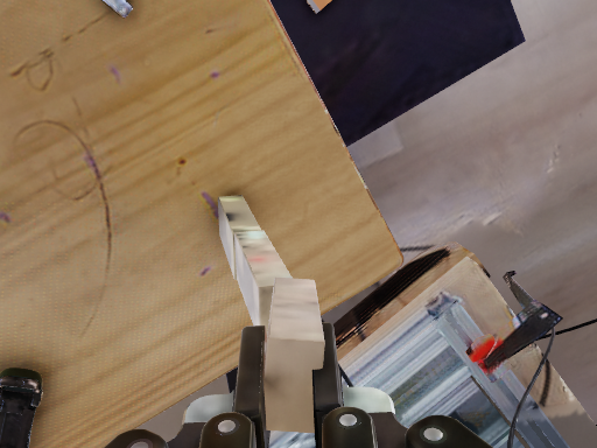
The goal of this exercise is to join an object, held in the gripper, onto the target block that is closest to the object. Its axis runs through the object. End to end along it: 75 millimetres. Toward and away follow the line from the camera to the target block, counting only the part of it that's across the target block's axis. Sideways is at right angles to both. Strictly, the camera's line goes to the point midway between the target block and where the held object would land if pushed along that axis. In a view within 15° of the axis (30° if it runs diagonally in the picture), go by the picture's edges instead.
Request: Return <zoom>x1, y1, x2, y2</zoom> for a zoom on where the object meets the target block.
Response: <zoom>150, 158, 440, 448</zoom>
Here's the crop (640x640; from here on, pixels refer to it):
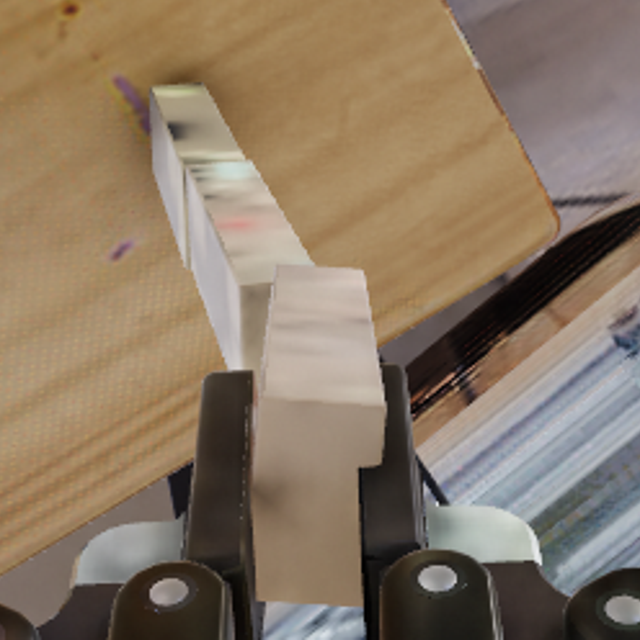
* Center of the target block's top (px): (282, 346)
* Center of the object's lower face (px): (313, 337)
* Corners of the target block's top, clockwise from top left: (237, 285), (323, 276), (326, 405), (243, 415)
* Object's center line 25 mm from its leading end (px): (315, 379)
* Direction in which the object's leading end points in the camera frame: [-0.02, -0.12, 0.99]
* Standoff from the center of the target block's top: 1.0 cm
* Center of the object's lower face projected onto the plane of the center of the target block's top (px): (302, 314)
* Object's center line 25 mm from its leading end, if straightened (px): (346, 404)

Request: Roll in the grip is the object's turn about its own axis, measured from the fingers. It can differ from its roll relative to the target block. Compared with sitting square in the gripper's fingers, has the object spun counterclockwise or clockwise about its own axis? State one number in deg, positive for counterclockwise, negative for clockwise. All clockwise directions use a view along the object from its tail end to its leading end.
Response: -7

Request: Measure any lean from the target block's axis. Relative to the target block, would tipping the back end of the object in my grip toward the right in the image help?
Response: Yes

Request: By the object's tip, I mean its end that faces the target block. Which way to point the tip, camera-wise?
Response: Toward the camera.

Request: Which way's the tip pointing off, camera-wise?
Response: Away from the camera.

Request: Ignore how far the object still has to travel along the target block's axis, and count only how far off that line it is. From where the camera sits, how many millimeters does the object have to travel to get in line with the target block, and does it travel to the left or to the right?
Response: 6 mm, to the left

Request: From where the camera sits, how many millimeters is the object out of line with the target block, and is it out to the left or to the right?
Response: 6 mm, to the right

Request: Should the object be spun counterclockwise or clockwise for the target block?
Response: Counterclockwise

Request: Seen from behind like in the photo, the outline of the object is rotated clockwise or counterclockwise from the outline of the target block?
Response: clockwise

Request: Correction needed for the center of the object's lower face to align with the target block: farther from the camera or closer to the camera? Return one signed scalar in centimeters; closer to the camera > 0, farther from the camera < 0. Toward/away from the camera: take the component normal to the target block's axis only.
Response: -0.4

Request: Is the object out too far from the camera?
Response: No
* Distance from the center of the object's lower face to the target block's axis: 0.7 cm
